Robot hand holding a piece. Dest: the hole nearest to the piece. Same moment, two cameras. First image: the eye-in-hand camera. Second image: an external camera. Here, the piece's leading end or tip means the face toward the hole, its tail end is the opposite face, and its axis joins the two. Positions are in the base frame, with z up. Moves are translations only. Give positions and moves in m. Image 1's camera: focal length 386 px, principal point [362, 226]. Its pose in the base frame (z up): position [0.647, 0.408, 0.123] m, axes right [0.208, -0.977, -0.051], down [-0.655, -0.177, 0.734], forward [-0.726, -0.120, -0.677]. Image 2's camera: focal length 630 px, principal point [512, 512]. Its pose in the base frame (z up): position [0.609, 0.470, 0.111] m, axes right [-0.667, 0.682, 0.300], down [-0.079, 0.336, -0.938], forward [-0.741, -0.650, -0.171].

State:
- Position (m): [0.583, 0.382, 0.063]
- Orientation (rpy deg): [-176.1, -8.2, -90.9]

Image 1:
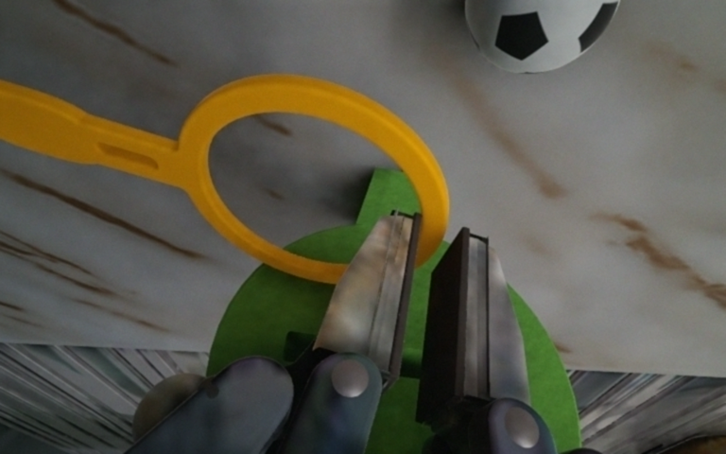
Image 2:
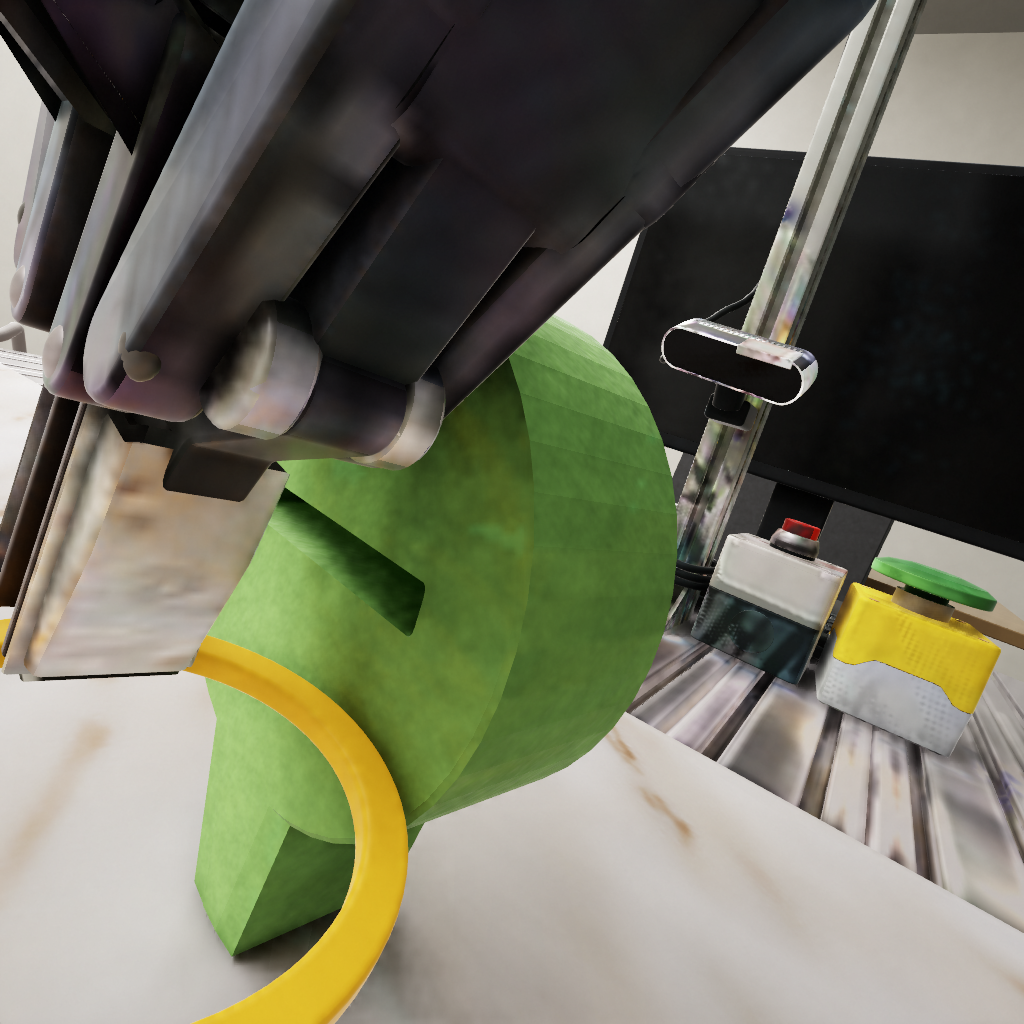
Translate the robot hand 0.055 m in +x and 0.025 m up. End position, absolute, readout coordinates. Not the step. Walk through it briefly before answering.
Now at [0.583, 0.382, 0.063]
Move by [0.055, 0.000, 0.025]
x: 0.583 + 0.055 = 0.638
y: 0.382 + 0.000 = 0.382
z: 0.063 + 0.025 = 0.088
Final answer: [0.638, 0.382, 0.088]
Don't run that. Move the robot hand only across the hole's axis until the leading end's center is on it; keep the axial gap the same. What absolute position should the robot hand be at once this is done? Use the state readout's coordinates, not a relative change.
[0.583, 0.351, 0.085]
